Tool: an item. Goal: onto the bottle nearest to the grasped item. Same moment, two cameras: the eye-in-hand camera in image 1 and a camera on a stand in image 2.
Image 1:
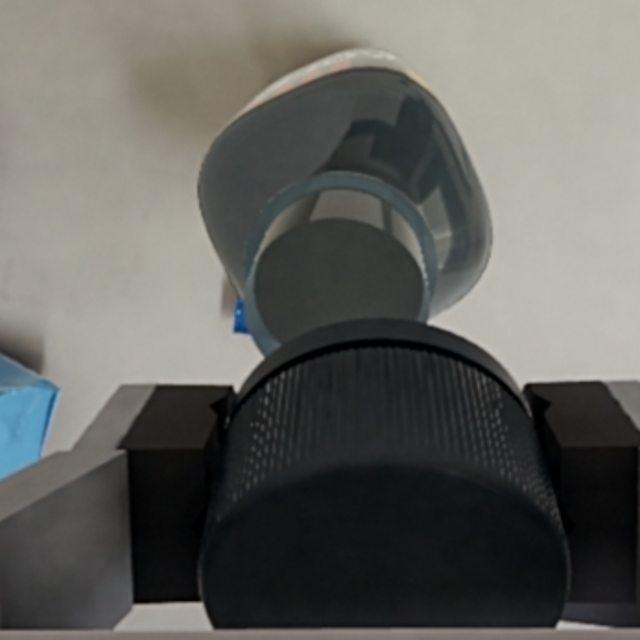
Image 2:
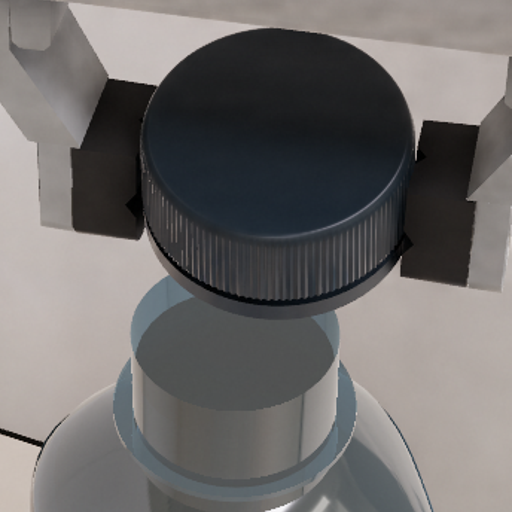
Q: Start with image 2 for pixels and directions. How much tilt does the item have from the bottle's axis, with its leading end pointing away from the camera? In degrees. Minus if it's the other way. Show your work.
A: If it were straight, the item would be seen about 46° from end-on
It's seen about 35° from end-on
Its tail end leans 46 - 35 = 11° toward the camera, so its leading end points away from the camera
Answer: 11
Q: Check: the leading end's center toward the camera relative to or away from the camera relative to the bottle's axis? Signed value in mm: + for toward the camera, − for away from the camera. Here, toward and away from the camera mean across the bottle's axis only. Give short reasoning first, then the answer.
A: Image 2: leading end at (278, 206), bottle at (234, 332)
Image 1: leading end at (379, 443), bottle at (336, 307)
Let g be the gap along the axis, d the offset away from image 2's camera, and s the offset to the right in image 2
s ≈ 6.3 mm
In image 2 it looks 18.2 mm out along the axis: 0.68 g + 0.73 d - 0.01 s = 18.2
In image 1 it looks 16.0 mm out along the axis: 0.46 g - 0.85 d - 0.25 s = 16.0
Solving: g = 31.0 mm, d = -3.9 mm
Answer: 3.9
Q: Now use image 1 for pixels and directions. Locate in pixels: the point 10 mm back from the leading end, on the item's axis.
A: (381, 516)
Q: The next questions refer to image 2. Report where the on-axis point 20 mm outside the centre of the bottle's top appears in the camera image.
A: (235, 241)
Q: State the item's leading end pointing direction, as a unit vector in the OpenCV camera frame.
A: [0.09, 0.59, 0.80]
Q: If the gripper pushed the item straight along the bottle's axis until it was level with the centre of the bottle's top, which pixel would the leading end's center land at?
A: (275, 351)
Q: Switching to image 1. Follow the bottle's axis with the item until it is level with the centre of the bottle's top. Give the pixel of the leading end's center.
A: (376, 321)
